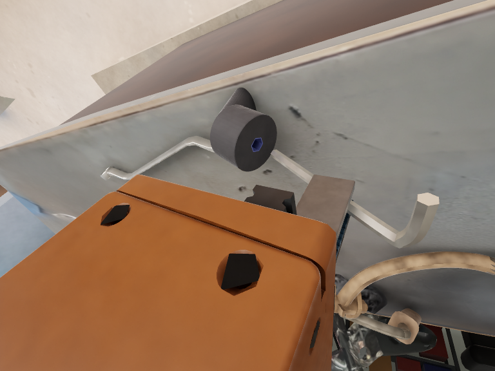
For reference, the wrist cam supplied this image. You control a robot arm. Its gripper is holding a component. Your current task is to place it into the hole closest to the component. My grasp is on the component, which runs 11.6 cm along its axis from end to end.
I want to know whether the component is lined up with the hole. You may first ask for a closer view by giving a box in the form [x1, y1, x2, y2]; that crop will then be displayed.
[220, 110, 320, 210]
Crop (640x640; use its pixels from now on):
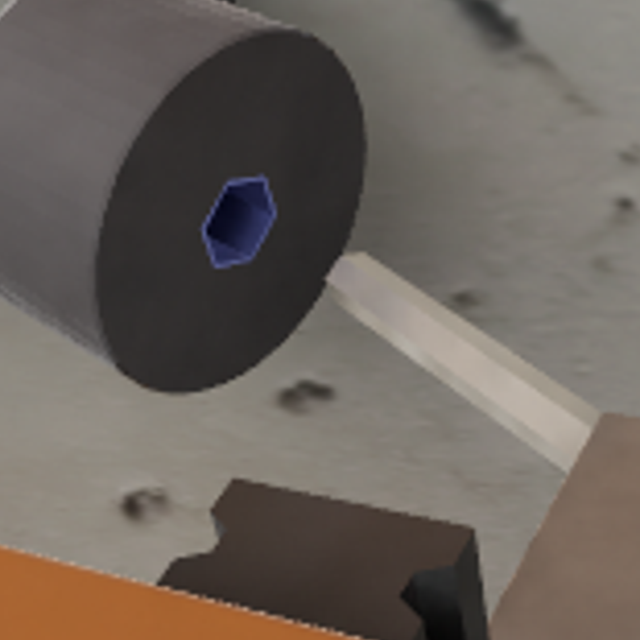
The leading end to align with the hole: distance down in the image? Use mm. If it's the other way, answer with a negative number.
-0.1
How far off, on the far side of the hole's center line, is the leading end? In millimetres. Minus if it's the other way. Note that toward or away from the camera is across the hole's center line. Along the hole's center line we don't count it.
8.5
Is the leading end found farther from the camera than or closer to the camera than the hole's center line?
farther
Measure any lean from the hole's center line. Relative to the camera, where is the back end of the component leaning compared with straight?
Toward the camera
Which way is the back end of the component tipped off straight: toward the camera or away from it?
The back end is tipped toward the camera.
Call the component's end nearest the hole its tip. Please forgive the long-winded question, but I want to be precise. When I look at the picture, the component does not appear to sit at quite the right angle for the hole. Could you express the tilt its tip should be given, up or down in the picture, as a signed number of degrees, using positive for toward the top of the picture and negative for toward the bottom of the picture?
-5°
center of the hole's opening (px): [239, 222]
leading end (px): [348, 276]
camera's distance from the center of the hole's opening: 18.9 cm
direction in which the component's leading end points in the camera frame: [-0.46, -0.48, 0.74]
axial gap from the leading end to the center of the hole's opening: 13.2 mm
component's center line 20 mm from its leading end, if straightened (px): [471, 337]
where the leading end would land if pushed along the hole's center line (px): [275, 240]
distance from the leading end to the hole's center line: 8.6 mm
